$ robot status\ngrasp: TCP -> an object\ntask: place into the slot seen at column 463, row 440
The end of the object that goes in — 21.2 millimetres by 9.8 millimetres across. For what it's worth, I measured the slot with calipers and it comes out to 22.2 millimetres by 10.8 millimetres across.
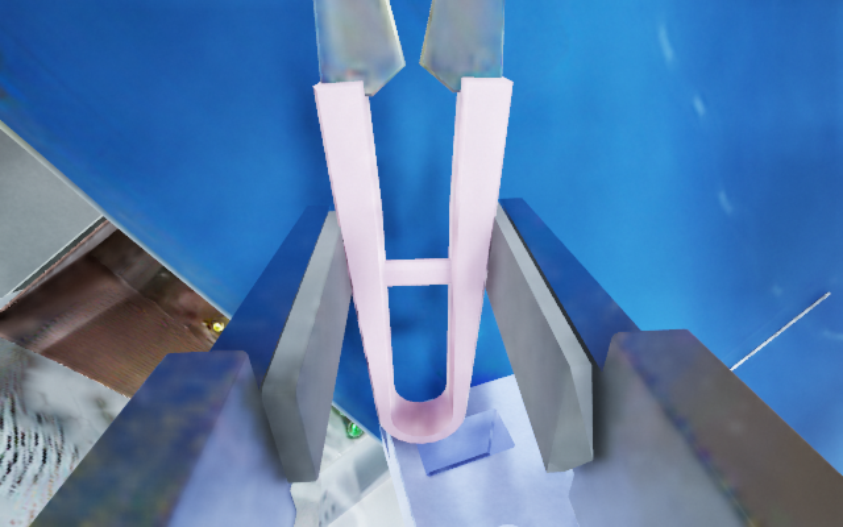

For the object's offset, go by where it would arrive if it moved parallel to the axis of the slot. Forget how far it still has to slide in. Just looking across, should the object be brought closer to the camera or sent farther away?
closer
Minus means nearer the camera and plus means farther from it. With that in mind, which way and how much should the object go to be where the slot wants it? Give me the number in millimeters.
-1.6 mm
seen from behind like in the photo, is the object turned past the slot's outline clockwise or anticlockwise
clockwise
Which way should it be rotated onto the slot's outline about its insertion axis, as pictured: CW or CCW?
CCW
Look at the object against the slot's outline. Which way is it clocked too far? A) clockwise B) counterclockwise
A
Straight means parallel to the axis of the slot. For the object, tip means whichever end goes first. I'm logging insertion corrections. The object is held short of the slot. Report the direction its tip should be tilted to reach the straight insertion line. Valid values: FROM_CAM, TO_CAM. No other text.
FROM_CAM
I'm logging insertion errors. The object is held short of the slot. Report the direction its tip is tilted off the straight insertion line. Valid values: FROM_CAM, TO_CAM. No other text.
TO_CAM
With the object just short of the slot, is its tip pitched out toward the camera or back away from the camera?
Out toward the camera
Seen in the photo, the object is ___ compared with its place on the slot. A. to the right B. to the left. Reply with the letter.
B
